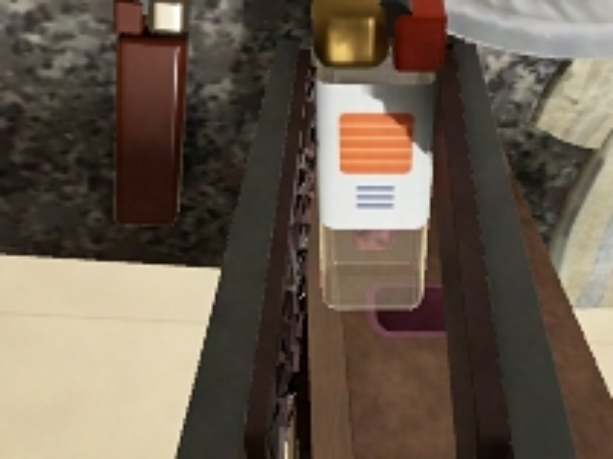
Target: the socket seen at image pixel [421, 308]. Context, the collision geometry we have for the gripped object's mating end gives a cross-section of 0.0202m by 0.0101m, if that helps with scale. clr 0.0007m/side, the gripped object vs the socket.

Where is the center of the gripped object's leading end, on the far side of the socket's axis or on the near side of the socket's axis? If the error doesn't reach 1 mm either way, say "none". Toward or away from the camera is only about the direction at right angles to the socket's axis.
near side

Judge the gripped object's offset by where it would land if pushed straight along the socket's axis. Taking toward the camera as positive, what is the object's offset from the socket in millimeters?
13.3 mm

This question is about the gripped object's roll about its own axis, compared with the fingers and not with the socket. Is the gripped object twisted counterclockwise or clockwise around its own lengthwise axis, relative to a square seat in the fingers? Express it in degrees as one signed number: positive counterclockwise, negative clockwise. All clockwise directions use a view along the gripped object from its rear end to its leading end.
1

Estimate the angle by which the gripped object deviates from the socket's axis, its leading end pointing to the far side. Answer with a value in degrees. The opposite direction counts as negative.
8

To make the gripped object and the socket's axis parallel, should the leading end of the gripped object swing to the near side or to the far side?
near side

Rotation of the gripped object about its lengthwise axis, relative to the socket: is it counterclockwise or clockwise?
clockwise

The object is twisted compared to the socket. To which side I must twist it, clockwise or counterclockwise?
Counterclockwise

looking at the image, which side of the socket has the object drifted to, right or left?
left

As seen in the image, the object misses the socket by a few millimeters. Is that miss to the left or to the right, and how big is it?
To the left, 11.1 mm

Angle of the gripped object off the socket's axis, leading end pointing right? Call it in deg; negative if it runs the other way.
6

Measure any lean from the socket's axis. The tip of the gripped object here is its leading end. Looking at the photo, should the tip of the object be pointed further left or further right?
It should be pointed further left.

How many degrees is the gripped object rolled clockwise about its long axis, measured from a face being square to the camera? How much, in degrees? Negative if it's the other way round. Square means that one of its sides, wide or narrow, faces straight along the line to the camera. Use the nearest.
-2
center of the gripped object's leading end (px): (372, 291)
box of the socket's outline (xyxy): [372, 286, 473, 332]
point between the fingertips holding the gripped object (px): (375, 89)
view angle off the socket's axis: 41°
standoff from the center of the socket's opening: 15.5 mm
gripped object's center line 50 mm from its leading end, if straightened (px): (414, 85)
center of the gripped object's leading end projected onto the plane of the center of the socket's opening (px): (361, 344)
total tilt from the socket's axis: 10°
